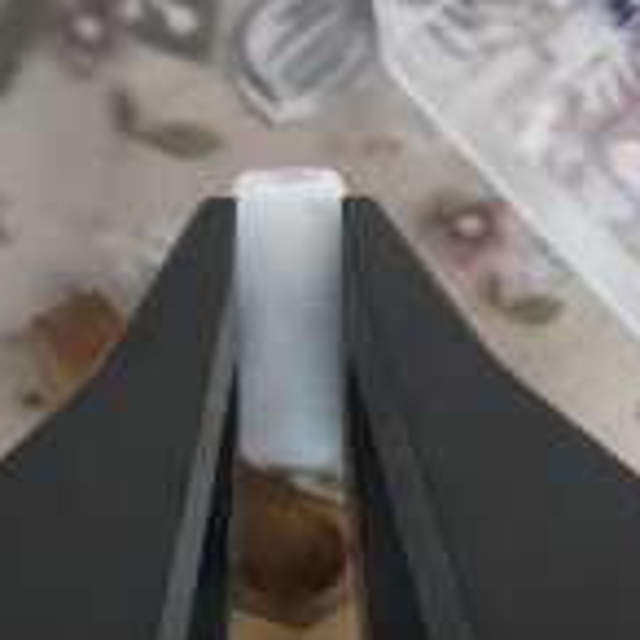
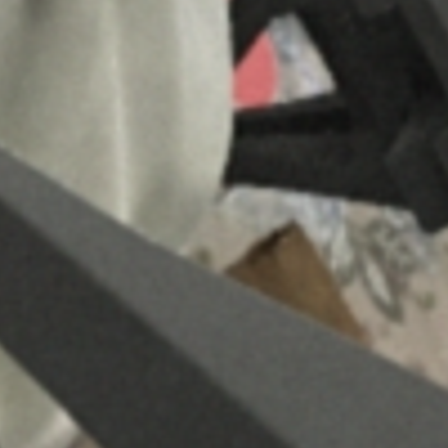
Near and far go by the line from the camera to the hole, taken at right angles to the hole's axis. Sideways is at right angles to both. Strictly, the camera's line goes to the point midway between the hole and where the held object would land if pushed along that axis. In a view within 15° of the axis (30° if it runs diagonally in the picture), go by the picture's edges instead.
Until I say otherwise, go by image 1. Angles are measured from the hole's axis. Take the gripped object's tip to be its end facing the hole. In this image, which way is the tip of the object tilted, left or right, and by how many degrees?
Right, 2 degrees
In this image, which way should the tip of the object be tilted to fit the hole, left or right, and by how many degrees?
Left, 2 degrees
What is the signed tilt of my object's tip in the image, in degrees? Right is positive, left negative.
2°
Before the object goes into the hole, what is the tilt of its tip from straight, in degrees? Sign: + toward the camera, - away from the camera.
+27°
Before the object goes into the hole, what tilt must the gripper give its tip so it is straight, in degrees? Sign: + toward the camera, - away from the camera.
-27°
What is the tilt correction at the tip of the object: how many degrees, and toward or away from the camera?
27° away from the camera
